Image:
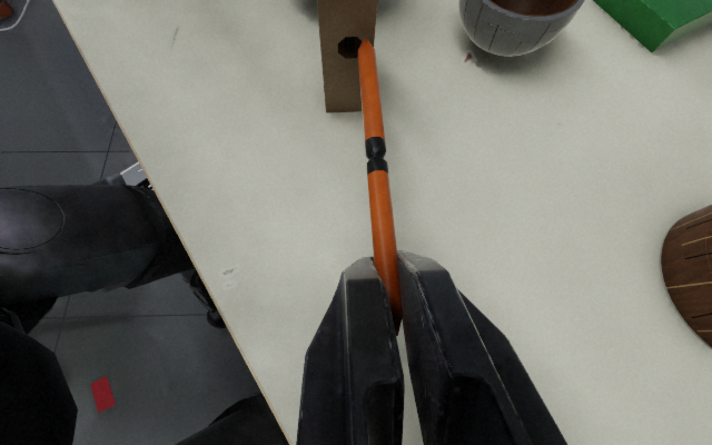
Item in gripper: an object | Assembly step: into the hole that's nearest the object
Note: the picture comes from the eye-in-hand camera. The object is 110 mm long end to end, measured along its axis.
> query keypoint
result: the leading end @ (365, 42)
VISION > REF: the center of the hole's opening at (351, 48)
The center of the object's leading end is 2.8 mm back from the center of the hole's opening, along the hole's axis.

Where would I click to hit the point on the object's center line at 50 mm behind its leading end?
(375, 146)
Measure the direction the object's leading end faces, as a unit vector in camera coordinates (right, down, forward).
[-0.05, -0.90, 0.43]
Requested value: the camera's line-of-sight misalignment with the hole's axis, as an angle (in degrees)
43 degrees
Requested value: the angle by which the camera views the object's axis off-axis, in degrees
38 degrees
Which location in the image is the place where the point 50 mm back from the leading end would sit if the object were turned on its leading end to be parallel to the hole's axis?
(377, 152)
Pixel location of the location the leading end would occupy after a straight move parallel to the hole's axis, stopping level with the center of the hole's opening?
(364, 36)
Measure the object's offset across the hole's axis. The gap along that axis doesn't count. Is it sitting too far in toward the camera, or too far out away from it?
Too far in toward the camera
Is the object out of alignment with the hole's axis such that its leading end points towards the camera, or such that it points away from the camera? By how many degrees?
away, 4 degrees
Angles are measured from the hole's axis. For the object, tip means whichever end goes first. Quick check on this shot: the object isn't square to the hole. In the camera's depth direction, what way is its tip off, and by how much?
Away from the camera, 4°
